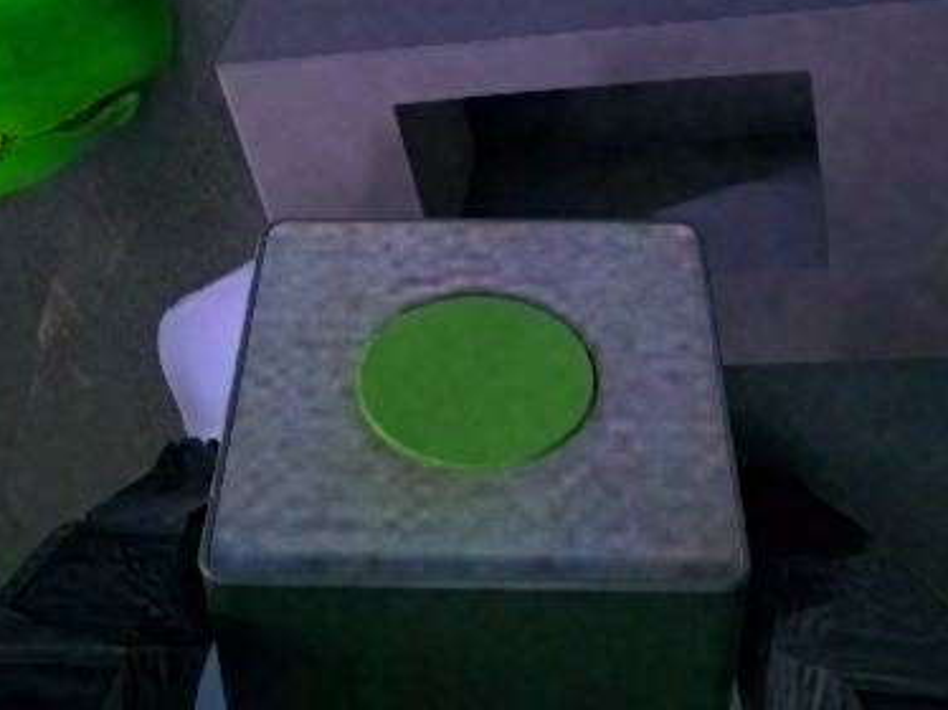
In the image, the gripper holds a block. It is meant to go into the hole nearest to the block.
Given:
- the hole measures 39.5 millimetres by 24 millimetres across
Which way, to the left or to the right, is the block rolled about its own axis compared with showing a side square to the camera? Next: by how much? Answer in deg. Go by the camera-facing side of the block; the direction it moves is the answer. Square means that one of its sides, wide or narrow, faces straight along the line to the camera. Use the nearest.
left, 1 deg

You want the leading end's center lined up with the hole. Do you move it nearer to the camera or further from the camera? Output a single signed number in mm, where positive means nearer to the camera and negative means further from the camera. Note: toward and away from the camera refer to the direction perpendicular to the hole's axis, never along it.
1

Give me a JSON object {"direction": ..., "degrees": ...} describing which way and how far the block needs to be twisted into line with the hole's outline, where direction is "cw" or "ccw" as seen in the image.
{"direction": "ccw", "degrees": 11}

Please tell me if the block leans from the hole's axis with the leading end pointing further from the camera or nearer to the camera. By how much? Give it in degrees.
further, 1 deg

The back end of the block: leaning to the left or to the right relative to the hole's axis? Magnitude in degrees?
right, 8 deg

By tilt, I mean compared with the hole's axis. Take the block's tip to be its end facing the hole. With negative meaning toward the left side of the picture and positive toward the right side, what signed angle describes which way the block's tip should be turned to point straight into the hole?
+8°

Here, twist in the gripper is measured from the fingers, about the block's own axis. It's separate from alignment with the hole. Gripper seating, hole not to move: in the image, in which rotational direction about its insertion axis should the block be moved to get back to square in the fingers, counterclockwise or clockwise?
Clockwise

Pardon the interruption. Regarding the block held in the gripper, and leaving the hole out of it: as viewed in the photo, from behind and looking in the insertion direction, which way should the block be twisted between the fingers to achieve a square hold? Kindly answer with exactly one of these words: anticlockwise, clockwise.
clockwise

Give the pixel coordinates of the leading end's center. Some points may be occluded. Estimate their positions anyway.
[481, 310]

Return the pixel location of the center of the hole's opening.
[613, 186]

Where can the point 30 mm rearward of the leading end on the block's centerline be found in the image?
[476, 587]

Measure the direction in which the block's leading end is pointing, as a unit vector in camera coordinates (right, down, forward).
[0.04, -0.58, 0.81]

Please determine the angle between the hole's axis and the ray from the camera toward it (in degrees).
39 deg

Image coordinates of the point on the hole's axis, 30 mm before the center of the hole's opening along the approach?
[584, 411]

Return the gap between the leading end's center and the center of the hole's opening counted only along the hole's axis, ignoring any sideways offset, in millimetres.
19 mm

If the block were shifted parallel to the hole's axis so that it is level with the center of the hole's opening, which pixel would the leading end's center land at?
[509, 177]

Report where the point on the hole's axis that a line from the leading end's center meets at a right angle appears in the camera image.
[595, 321]

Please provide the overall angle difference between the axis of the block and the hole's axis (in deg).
8 deg
